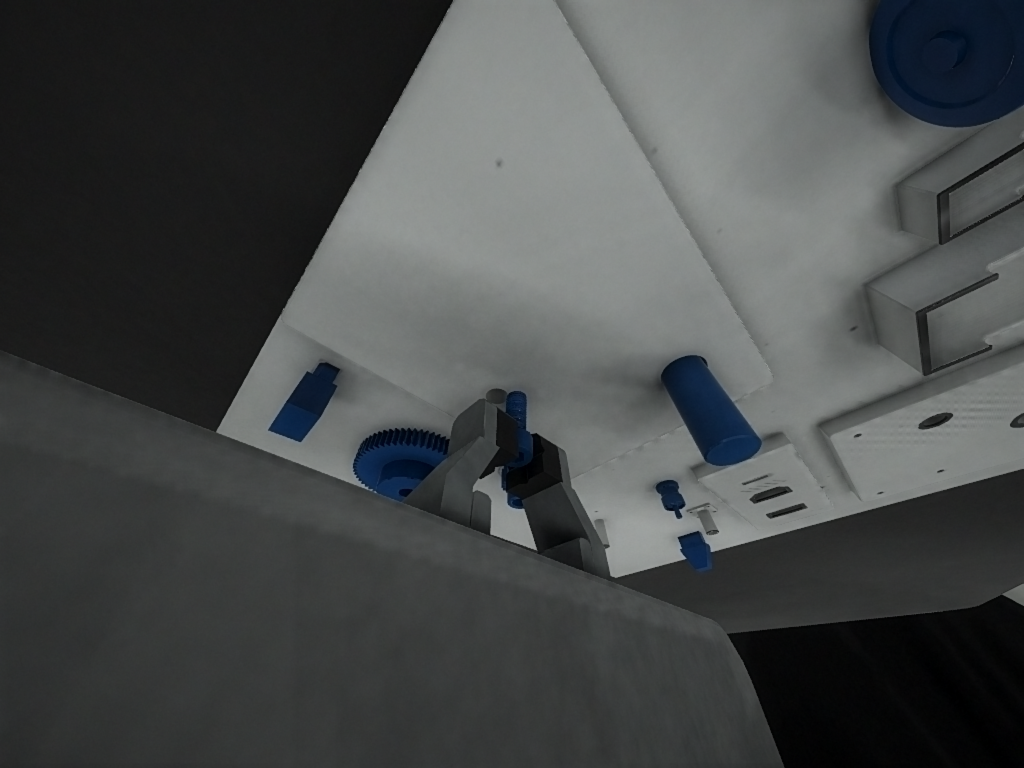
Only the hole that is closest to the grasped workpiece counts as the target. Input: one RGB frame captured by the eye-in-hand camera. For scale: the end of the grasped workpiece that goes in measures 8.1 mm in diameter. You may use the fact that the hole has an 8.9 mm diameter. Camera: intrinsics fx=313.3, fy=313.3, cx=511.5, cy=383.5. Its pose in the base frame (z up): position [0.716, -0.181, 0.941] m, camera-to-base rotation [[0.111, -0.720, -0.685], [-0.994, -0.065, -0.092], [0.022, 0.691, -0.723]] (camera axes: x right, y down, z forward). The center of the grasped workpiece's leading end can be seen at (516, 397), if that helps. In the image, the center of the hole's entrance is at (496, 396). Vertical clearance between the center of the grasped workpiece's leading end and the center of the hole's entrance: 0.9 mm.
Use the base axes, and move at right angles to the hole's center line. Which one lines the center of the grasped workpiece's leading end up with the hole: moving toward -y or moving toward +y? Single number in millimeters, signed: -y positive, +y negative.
-7.9
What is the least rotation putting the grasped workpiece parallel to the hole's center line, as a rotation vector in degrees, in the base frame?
[4, 0, 0]
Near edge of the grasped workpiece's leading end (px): (516, 390)
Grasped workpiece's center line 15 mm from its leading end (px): (515, 426)
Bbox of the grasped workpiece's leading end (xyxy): [506, 390, 526, 404]
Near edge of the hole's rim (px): (496, 388)
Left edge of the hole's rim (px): (485, 396)
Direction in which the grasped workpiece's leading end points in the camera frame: [0.04, -0.68, 0.73]
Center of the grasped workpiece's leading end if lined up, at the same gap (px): (496, 398)
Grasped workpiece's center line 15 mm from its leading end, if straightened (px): (517, 427)
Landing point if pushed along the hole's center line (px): (516, 396)
